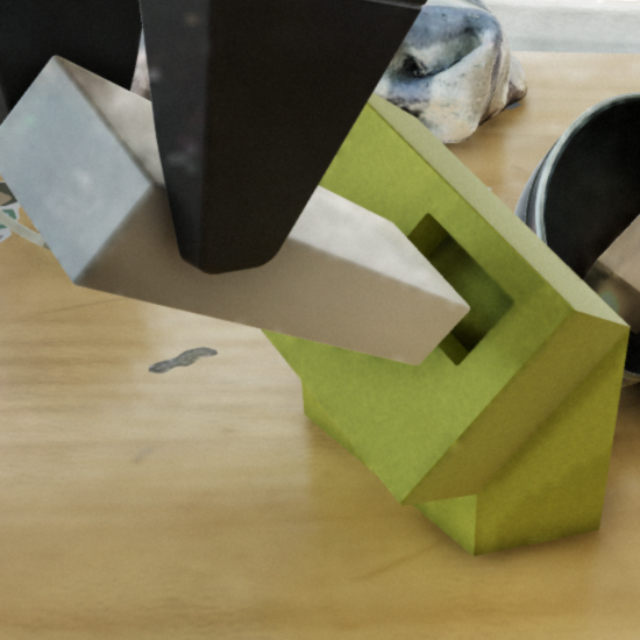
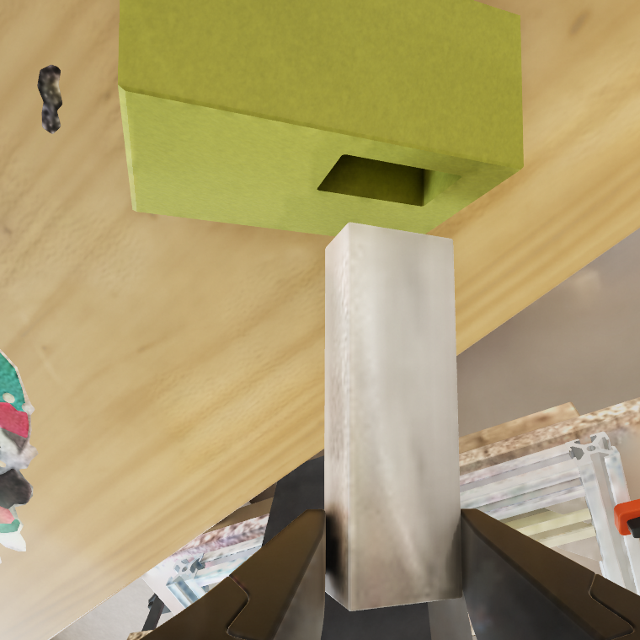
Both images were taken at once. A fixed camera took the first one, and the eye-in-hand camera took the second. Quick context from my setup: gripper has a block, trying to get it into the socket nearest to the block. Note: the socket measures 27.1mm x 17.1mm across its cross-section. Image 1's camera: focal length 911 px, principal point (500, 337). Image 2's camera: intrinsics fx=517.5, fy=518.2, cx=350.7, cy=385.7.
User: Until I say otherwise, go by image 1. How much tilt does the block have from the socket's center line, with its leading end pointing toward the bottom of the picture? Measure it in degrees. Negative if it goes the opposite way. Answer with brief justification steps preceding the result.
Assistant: Leading end at (405, 293)
50 mm back along its center line: (216, 223)
If it were straight, that would be at (208, 245)
The difference has a component of 23.6 px toward the top of the picture
At about 7.49 px/mm, that's 23.6 / 7.49 = 3.2 mm
Its rear end leans asin(3.2 / 50) = 4° that way, so its leading end points toward the bottom of the picture
Final answer: 4
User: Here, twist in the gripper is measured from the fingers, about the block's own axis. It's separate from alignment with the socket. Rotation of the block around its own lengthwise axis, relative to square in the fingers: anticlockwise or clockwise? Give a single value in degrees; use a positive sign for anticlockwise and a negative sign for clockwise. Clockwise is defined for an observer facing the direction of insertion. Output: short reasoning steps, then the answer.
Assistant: Across its leading end, its midline runs from (379, 322) to (431, 263)
Square in the fingers, that would run from (388, 329) to (421, 256)
So it's rolled about 20° clockwise
Final answer: -20
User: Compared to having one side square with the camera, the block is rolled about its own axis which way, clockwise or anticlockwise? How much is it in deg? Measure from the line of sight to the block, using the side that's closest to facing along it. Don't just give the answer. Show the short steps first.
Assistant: Across its leading end, its midline runs from (379, 322) to (431, 263)
Square to the camera, that would run from (391, 330) to (419, 255)
So it's rolled about 25° clockwise
Final answer: 25 degrees clockwise
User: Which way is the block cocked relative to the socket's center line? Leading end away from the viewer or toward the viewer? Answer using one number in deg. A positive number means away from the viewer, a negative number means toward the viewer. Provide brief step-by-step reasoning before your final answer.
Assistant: Leading end at (405, 293)
50 mm back along its center line: (216, 223)
If it were straight, that would be at (208, 245)
The difference has a component of 2.4 px toward the viewer
At about 5.62 px/mm, that's 2.4 / 5.62 = 0.4 mm
Its rear end leans asin(0.4 / 50) = 0° that way
Final answer: 0
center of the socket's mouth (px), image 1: (442, 288)
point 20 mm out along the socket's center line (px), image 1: (386, 273)
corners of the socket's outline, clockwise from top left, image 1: (427, 210), (515, 301), (457, 367), (375, 275)
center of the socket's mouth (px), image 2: (387, 183)
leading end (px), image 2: (388, 242)
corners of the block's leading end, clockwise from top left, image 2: (347, 220), (454, 237), (421, 260), (324, 247)
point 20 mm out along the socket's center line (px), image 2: (388, 274)
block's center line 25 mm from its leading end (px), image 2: (389, 354)
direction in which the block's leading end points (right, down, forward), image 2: [0.00, -0.99, 0.12]
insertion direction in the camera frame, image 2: [0.00, -1.00, 0.05]
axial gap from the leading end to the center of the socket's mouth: 12.2 mm
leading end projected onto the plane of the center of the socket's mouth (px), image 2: (387, 188)
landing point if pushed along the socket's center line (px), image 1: (438, 300)
